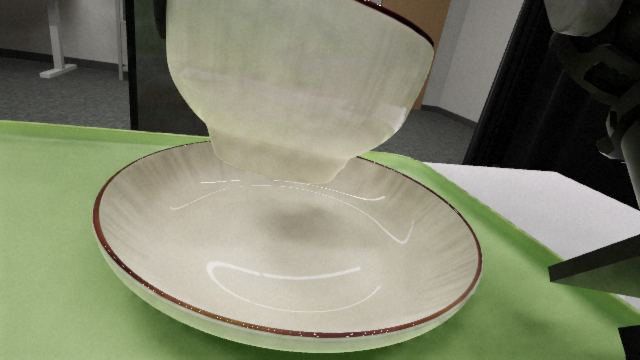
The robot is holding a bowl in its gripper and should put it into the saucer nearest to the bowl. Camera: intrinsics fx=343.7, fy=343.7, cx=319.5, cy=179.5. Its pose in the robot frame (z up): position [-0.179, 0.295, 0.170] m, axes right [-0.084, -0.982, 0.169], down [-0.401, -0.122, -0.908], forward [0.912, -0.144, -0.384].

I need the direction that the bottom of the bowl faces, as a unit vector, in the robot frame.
[-0.16, 0.09, -0.98]
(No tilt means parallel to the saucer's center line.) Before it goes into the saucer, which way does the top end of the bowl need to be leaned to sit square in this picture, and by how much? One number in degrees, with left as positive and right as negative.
5°
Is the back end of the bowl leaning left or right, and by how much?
Right, 5°
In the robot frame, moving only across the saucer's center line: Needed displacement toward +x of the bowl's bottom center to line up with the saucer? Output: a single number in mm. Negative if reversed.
2
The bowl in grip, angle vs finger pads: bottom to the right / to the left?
Left
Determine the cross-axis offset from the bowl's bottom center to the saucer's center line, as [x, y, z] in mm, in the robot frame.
[2.4, -14.8, 0.0]
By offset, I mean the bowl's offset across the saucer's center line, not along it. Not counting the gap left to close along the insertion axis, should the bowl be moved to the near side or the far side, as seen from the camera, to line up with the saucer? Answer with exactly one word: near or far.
far
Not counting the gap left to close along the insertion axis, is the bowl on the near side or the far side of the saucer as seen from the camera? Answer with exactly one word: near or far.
near
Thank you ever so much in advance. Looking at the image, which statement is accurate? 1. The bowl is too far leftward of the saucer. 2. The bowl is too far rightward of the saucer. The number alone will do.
1
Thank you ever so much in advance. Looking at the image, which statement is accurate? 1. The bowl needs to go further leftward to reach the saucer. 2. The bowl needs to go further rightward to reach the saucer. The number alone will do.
2
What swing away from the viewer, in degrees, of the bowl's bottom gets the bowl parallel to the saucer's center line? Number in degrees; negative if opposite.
10
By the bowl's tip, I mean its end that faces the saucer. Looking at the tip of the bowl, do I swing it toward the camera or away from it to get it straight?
Away
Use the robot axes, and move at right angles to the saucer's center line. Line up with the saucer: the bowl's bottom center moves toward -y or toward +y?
-y
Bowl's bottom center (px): (275, 164)
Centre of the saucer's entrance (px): (300, 194)
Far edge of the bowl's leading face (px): (278, 154)
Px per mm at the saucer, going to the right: 1.9
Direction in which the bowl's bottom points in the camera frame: [-0.24, 0.95, 0.22]
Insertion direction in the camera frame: [-0.17, 0.91, 0.38]
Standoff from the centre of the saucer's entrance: 16 mm
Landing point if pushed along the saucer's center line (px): (271, 193)
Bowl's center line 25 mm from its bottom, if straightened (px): (281, 113)
